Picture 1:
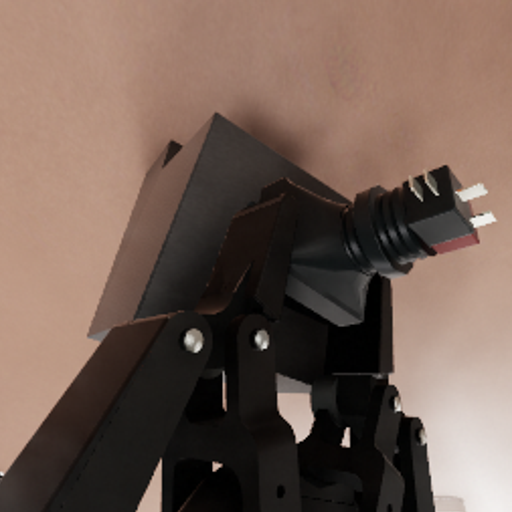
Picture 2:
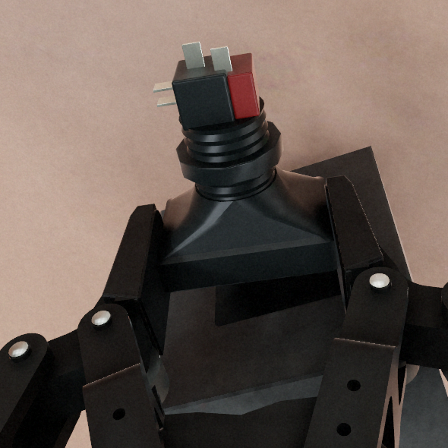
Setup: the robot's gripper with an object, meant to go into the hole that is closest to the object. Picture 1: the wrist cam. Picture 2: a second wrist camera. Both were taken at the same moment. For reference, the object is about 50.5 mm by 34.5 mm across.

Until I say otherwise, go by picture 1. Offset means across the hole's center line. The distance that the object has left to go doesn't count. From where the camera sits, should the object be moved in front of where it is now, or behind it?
behind

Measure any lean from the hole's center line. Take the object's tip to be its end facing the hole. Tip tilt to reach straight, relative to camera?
14° away from the camera.

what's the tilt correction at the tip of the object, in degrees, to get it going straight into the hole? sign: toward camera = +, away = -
-14°
